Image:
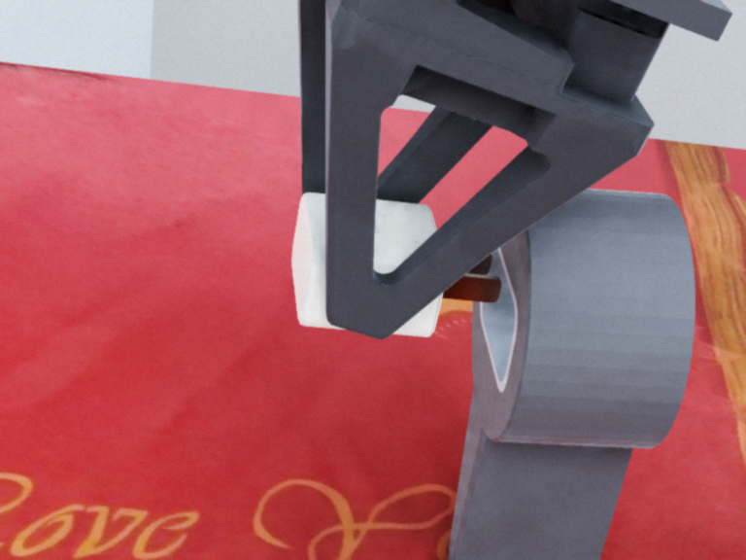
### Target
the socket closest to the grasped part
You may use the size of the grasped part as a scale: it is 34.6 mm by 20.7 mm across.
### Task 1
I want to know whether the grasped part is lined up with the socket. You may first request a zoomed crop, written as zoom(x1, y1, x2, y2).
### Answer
zoom(260, 160, 620, 520)
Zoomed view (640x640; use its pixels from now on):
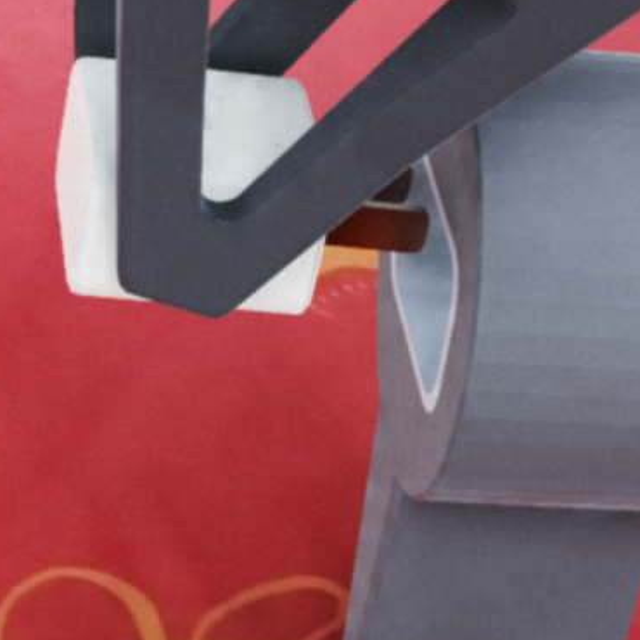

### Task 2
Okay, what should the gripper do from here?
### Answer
Swing the grasped part's back end 2° toward the bottom of the picture and 2° further from the camera, pivoting on its leading end. Shift the grasped part 8.4 mm toward the bottom of the picture and 9.4 mm further from the camera. Then guide it straight in.

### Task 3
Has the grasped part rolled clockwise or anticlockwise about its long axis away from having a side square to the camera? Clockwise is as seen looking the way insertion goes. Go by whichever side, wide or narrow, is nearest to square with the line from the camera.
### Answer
clockwise

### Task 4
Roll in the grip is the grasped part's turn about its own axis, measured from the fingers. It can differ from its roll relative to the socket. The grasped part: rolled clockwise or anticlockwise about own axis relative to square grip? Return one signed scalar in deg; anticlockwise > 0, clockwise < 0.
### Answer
-1
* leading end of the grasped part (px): (417, 206)
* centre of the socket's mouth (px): (422, 269)
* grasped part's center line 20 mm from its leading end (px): (269, 191)
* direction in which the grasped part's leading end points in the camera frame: [0.98, 0.10, 0.17]
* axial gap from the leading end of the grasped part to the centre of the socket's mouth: 3.3 mm
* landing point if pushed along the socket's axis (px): (441, 207)
